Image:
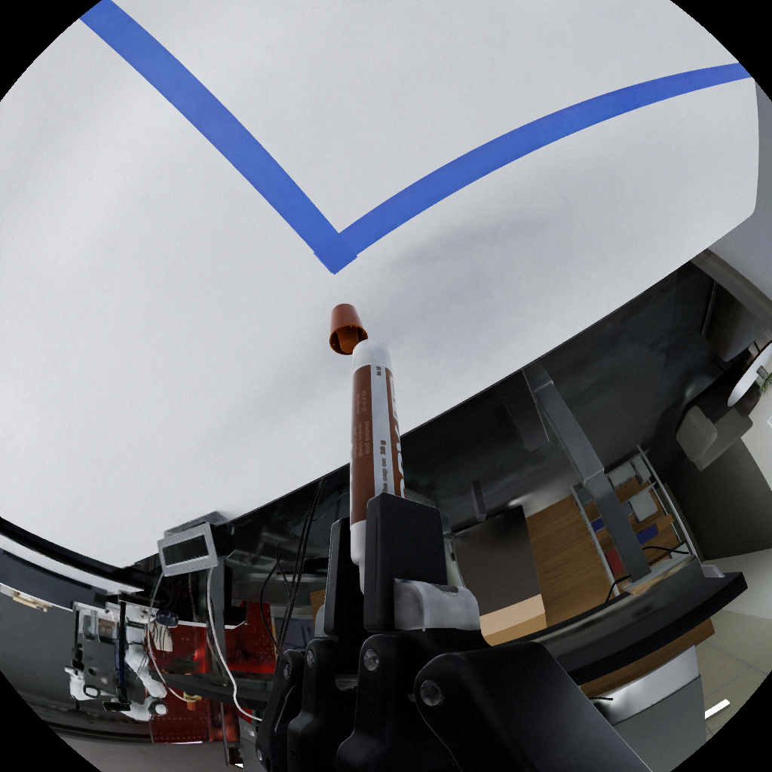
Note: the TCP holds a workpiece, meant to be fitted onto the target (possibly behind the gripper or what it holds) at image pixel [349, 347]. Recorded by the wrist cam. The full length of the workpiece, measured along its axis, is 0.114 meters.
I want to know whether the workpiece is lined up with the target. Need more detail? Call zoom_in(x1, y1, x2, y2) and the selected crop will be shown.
zoom_in(310, 310, 410, 410)
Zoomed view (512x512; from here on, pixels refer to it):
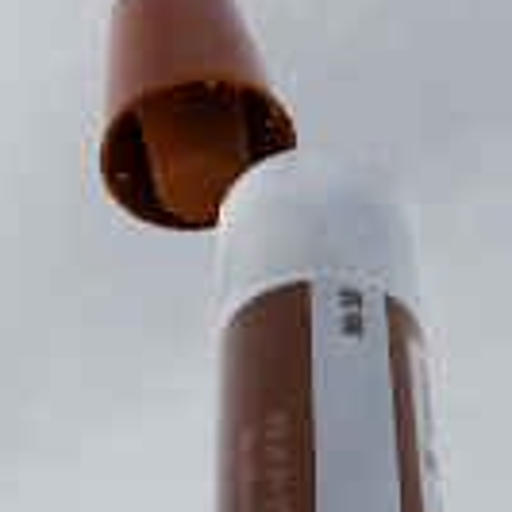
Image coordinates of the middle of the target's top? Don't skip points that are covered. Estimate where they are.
[204, 190]
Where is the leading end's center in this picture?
[317, 224]
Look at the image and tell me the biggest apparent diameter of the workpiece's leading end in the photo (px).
198
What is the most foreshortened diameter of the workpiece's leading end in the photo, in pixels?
152
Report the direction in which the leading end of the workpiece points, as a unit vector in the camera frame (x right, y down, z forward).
[-0.05, -0.71, 0.70]
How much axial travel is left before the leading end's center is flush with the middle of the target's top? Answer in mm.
9.2 mm
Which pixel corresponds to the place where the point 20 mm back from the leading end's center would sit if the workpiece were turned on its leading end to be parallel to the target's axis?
[359, 383]
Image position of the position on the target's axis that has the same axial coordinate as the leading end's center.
[217, 254]
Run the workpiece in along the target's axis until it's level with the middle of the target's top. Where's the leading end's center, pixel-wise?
[301, 160]
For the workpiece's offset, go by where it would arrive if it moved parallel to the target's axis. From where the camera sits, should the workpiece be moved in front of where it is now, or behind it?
behind
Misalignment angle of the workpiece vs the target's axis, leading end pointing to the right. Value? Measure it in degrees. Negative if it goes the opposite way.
8
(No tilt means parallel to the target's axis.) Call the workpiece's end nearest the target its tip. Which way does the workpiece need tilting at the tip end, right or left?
Left
